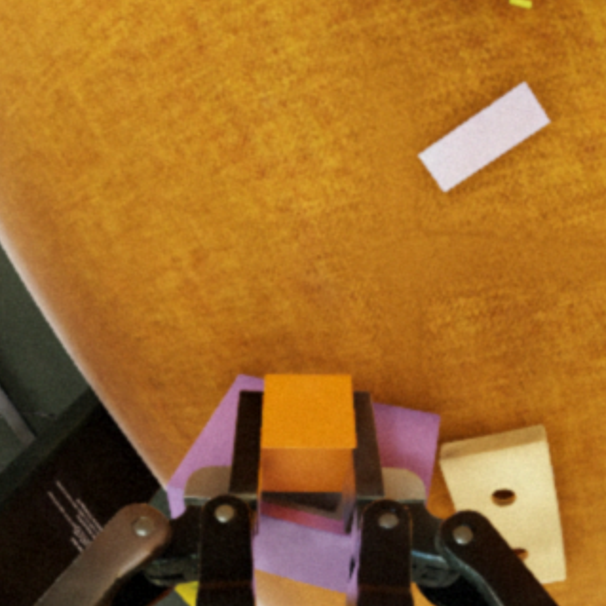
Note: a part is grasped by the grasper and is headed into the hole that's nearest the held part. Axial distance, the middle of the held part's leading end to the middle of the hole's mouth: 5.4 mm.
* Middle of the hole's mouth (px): (303, 468)
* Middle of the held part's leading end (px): (305, 456)
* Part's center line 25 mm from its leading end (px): (308, 410)
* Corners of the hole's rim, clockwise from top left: (276, 430), (356, 448), (335, 513), (246, 489)
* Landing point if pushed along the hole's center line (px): (304, 468)
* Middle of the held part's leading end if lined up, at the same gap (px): (304, 457)
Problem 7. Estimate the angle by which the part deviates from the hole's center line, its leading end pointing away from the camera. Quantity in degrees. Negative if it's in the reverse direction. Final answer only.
12
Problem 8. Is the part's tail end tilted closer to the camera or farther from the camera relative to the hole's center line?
Closer
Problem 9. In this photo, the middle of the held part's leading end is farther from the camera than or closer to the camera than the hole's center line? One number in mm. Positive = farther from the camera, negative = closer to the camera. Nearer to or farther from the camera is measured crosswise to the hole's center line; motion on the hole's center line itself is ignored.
0.4
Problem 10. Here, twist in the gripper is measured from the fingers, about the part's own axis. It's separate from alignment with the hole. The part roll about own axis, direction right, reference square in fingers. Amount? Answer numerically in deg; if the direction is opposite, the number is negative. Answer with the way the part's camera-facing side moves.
0
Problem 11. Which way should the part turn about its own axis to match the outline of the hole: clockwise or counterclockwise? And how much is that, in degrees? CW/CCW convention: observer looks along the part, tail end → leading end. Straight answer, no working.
Clockwise, 17°
